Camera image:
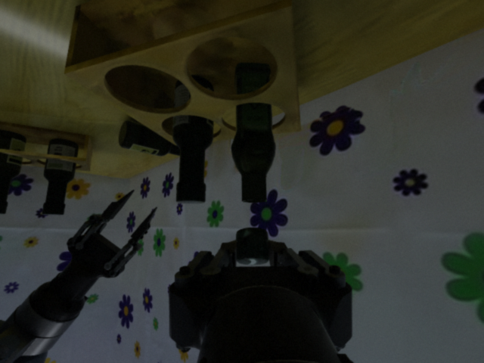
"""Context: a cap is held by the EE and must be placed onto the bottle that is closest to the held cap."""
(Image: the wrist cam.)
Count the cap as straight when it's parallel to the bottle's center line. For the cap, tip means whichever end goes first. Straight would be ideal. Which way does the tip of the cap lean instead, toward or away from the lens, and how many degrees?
Away from the lens, 20°

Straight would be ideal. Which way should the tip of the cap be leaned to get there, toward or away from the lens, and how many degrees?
Toward the lens, 20°

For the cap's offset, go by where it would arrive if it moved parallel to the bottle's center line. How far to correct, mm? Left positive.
-3 mm
